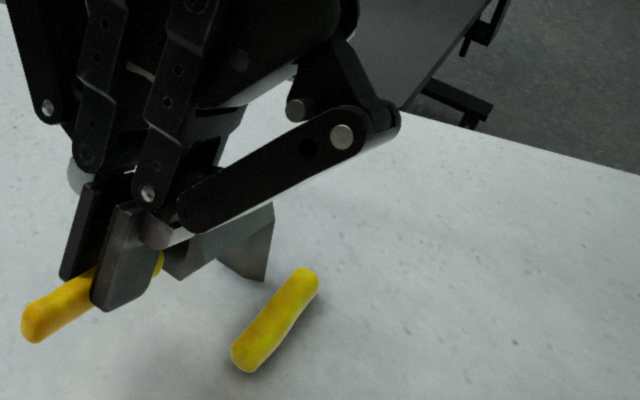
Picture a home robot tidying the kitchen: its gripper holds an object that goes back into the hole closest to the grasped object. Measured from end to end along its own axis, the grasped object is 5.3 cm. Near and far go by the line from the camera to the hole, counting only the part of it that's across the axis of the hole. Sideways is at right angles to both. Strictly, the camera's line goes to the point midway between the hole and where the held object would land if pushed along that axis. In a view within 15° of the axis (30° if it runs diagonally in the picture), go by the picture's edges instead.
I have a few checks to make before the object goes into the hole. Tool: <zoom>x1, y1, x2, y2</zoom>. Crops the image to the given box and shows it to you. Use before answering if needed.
<zoom>10, 130, 230, 350</zoom>
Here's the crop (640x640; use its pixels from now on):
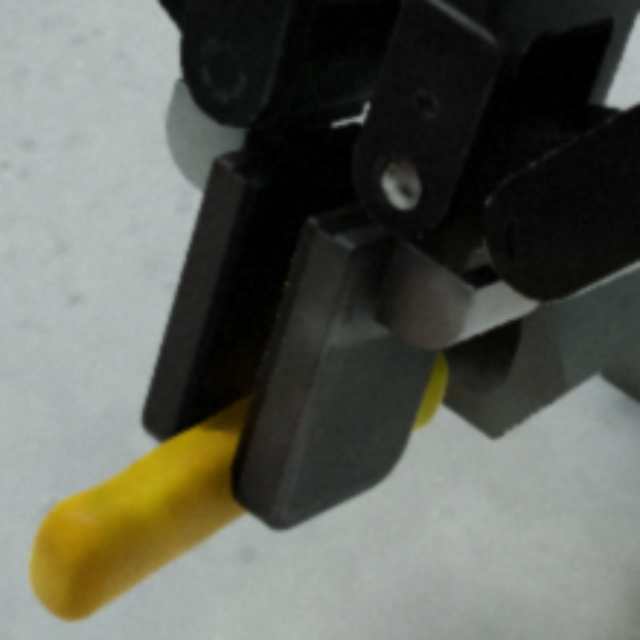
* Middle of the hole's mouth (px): [467, 321]
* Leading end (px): [422, 367]
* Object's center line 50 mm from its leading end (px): [74, 557]
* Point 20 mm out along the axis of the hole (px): [347, 388]
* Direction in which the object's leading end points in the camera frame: [0.48, -0.31, 0.82]
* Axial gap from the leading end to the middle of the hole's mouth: 2 mm
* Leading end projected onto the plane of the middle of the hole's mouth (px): [432, 361]
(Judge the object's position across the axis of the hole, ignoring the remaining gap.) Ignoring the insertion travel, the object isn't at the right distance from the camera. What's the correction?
Bring it closer to the camera.
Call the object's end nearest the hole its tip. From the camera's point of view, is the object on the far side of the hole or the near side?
The far side
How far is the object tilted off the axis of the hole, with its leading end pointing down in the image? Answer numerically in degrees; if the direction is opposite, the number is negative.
+1
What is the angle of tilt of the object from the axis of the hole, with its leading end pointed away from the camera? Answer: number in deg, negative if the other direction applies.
0
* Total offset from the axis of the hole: 9 mm
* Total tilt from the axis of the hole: 1°
